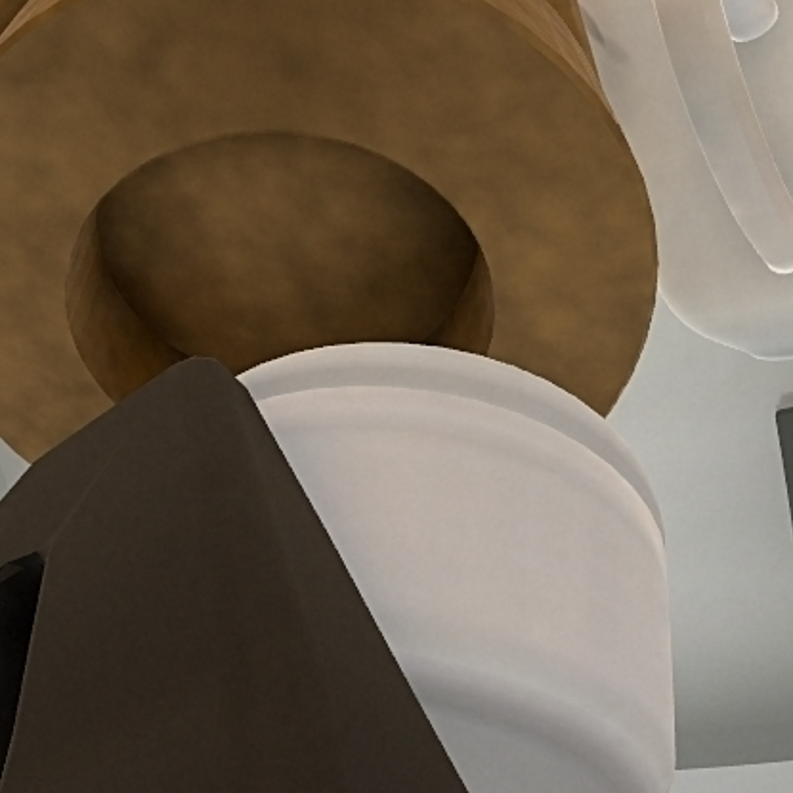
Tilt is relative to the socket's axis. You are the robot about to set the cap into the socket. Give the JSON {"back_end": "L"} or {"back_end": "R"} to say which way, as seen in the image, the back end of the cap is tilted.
{"back_end": "L"}
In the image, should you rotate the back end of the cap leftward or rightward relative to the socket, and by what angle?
Rightward, 9°
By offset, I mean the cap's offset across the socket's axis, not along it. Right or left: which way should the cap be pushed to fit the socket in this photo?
It should be pushed to the left.
